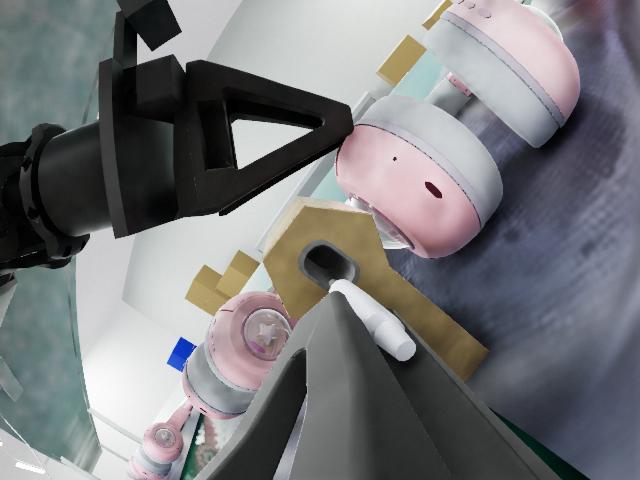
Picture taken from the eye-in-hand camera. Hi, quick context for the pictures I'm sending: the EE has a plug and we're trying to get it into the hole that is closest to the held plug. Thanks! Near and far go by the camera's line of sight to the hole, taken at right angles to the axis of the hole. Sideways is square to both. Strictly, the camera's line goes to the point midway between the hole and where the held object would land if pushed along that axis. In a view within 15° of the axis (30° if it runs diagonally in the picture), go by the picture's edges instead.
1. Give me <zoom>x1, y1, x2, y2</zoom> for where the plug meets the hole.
<zoom>250, 190, 470, 410</zoom>
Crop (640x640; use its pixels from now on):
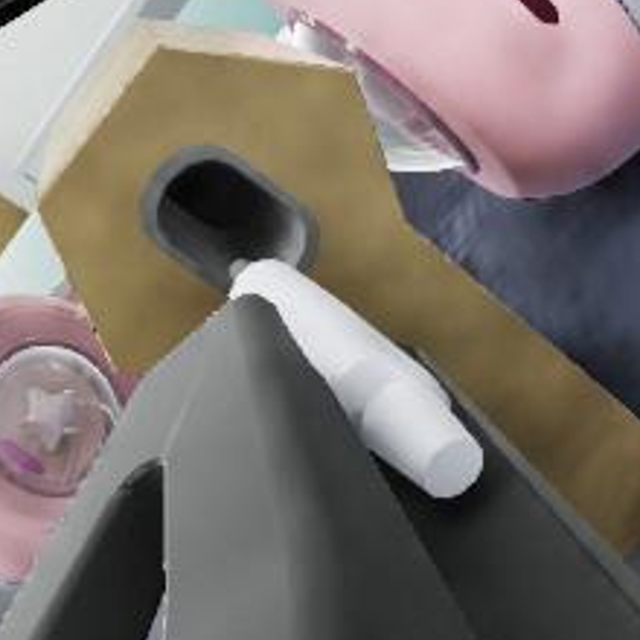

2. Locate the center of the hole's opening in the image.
(232, 228)

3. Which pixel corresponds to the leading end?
(265, 287)

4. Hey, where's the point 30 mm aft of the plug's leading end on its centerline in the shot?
(418, 434)

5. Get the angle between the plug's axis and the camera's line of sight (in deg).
26 deg

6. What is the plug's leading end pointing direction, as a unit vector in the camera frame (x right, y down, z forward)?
[-0.25, -0.15, 0.96]

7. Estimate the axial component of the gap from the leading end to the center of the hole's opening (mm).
3 mm

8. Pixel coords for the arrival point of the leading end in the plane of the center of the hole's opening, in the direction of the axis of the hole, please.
(259, 276)

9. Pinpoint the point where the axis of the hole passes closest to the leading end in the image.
(237, 237)

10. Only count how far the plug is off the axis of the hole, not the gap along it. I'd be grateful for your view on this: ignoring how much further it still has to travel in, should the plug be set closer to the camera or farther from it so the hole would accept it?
closer

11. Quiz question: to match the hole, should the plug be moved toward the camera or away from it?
Toward it
